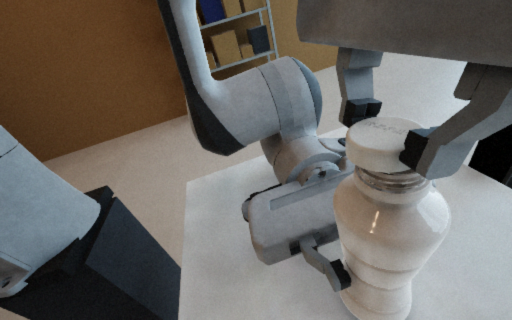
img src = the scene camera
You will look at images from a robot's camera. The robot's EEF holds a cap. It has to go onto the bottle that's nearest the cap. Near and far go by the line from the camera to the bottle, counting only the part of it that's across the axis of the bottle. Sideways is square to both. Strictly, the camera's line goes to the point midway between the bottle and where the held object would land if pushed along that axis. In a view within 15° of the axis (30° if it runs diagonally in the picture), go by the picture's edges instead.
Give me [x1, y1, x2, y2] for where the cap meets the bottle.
[330, 80, 490, 240]
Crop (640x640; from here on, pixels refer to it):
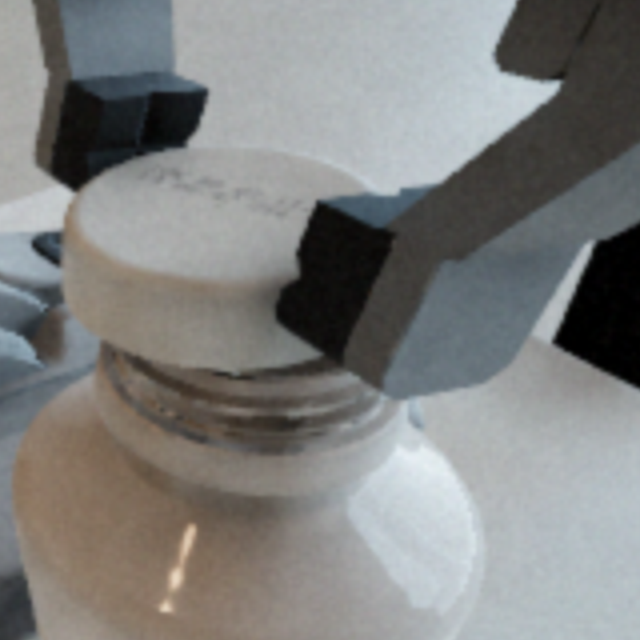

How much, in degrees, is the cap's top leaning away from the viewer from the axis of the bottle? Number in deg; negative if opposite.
0

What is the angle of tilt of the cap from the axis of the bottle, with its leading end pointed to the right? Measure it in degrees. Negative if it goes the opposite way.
1

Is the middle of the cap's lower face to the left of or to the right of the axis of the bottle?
left

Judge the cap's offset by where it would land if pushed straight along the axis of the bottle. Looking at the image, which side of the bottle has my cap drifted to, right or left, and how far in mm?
Left, 5.5 mm

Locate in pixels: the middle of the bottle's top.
(252, 304)

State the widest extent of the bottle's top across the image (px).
281 px

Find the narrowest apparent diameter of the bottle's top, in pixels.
142 px

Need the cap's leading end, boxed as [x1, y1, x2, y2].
[62, 214, 379, 373]

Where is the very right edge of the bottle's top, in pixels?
(402, 318)

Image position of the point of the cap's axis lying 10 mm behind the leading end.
(214, 224)

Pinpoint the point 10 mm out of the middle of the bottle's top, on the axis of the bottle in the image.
(261, 245)

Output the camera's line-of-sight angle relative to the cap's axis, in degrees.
55 degrees

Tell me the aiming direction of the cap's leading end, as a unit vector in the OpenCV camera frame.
[0.25, 0.79, 0.56]

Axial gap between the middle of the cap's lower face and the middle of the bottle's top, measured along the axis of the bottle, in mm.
3.2 mm

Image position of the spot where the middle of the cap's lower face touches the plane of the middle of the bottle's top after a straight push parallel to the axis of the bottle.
(206, 302)
